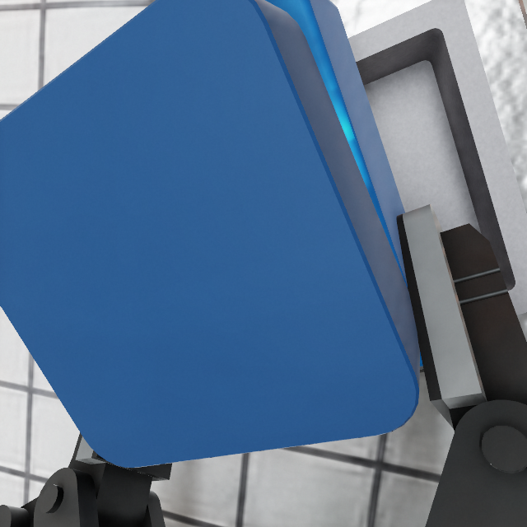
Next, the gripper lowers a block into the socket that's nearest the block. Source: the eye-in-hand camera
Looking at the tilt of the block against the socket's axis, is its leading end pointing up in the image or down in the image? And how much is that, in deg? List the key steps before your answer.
Leading end at [258, 210]
30 mm back along its center line: [205, 250]
If it were straight, that would be at [216, 204]
The difference has a component of 46.0 px down in the image
At about 5.42 px/mm, that's 46.0 / 5.42 = 8.5 mm
Its rear end leans asin(8.5 / 30) = 16° that way, so its leading end points up in the image
Final answer: Up, 16°
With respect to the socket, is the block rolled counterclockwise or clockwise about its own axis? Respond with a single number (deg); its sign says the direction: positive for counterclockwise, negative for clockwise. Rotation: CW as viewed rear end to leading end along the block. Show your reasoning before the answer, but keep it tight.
Across its leading end, its midline runs from [202, 74] to [307, 328]
Matched to the socket, that would run from [205, 72] to [304, 328]
So it's rolled about 1° counterclockwise
Final answer: 1
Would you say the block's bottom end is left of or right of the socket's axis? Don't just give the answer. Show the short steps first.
Leading end at [258, 210], socket at [345, 206]
Gap along the axis ≈ 15.5 mm
Pushed straight in, it lands at [272, 212]
Its miss has a component of 72.7 px left
Scale that way ≈ 3.58 px/mm
Offset = 72.7 / 3.58 = 20.3 mm
Final answer: Left
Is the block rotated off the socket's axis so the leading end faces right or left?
Right
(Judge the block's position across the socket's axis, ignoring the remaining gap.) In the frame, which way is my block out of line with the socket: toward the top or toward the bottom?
bottom
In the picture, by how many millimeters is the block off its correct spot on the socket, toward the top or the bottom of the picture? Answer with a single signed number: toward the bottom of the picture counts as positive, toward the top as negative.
+1.5 mm
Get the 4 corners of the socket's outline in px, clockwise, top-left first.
[195, 125], [440, 26], [520, 299], [264, 358]
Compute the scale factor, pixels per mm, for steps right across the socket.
3.7
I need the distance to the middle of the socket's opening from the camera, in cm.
12.1 cm
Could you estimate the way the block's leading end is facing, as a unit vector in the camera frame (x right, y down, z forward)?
[0.33, -0.36, 0.88]
